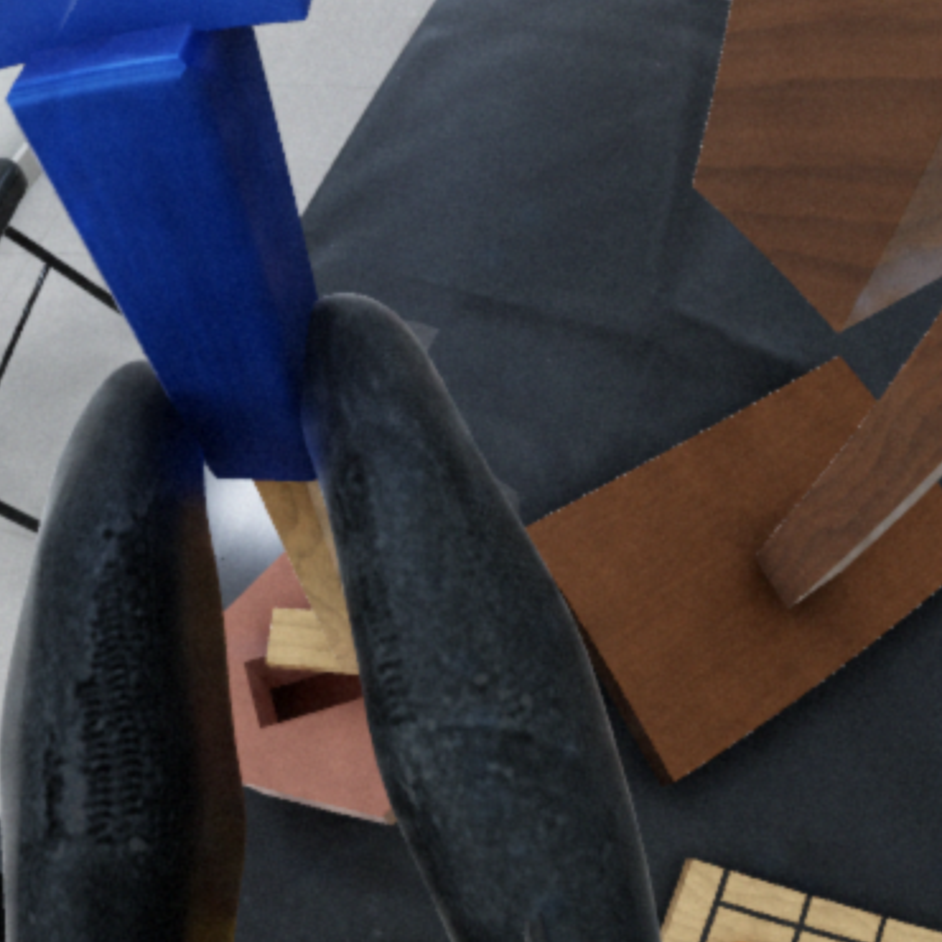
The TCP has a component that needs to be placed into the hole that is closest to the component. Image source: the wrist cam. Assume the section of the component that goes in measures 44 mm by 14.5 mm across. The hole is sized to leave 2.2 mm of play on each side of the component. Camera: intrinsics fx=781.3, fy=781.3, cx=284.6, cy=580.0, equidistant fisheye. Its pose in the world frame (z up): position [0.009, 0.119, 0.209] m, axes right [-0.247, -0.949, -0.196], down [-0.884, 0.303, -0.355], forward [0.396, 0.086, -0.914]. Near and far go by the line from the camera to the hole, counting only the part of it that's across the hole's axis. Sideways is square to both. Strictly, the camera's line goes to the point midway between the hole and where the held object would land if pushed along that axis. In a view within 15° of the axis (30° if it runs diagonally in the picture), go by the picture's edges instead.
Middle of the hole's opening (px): (338, 668)
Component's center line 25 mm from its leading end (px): (348, 617)
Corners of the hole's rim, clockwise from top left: (243, 662), (416, 608), (438, 673), (260, 728)
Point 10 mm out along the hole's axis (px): (333, 658)
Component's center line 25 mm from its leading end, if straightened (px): (345, 615)
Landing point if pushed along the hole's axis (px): (361, 654)
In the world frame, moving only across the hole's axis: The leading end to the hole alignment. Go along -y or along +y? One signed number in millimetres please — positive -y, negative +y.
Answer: -7
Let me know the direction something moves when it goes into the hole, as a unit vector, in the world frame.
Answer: [0.00, 0.00, -1.00]
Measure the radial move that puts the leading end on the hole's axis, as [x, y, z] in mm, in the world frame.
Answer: [-1.9, 6.6, 0.0]
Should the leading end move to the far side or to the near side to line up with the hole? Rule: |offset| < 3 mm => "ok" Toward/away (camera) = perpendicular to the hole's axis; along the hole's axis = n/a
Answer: ok
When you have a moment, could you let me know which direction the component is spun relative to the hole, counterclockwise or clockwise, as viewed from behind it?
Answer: Clockwise
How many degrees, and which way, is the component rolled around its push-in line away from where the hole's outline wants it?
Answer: 22° clockwise.
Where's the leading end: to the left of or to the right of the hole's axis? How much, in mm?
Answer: 7 mm right
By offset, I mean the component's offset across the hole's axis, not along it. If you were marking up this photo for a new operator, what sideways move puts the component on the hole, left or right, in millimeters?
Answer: Left, 7 mm
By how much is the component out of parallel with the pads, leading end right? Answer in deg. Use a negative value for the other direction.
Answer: 0
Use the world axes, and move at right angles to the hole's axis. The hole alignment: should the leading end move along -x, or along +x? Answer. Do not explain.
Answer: -x
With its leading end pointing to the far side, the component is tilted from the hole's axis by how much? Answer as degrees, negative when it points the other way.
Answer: +1
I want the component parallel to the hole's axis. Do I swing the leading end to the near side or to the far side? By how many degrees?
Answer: 1 degree to the near side
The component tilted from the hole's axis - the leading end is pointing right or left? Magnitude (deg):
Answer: 1 degree left
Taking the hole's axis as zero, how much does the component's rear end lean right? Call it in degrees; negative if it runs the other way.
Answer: +1
